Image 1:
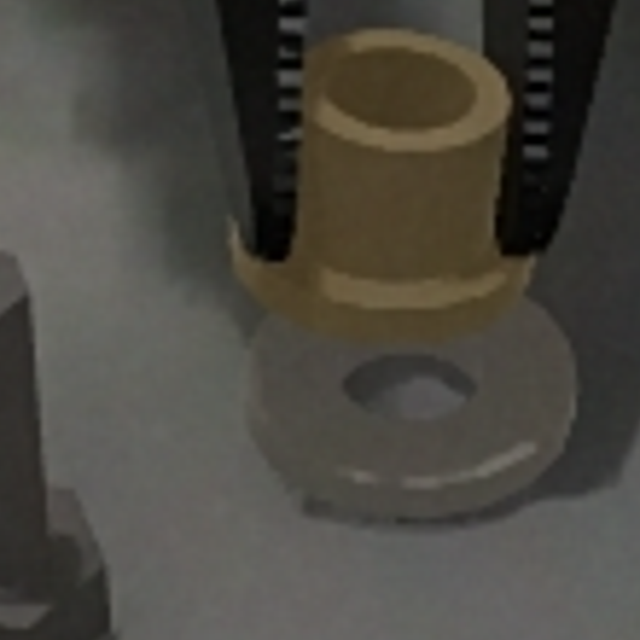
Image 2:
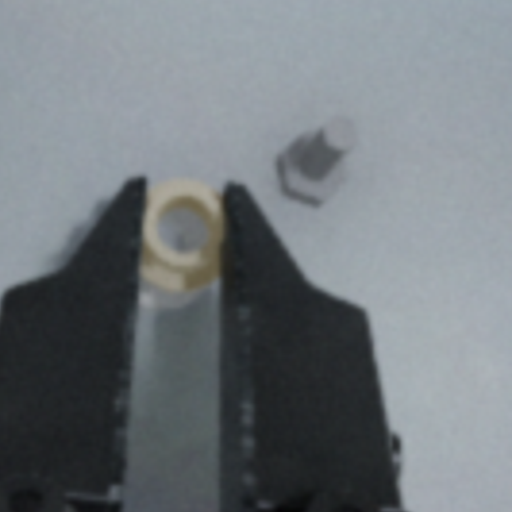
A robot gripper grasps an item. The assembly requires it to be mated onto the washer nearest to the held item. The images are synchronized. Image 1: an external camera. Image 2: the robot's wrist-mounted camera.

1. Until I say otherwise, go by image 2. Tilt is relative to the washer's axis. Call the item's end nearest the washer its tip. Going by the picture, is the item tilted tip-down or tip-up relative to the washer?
tip-up
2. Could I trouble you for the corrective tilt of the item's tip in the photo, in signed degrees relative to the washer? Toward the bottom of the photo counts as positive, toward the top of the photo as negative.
+3.8°
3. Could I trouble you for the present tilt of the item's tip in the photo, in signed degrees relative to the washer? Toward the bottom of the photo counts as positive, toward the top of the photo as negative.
-3.8°
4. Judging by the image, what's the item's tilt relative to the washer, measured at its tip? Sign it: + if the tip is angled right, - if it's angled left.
4.4°
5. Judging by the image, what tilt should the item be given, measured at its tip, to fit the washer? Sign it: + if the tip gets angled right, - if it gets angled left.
-4.4°
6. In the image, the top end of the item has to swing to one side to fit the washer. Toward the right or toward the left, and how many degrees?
Toward the right, 4.4°
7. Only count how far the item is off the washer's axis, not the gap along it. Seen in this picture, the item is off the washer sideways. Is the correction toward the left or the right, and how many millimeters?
Toward the left, 1.5 mm
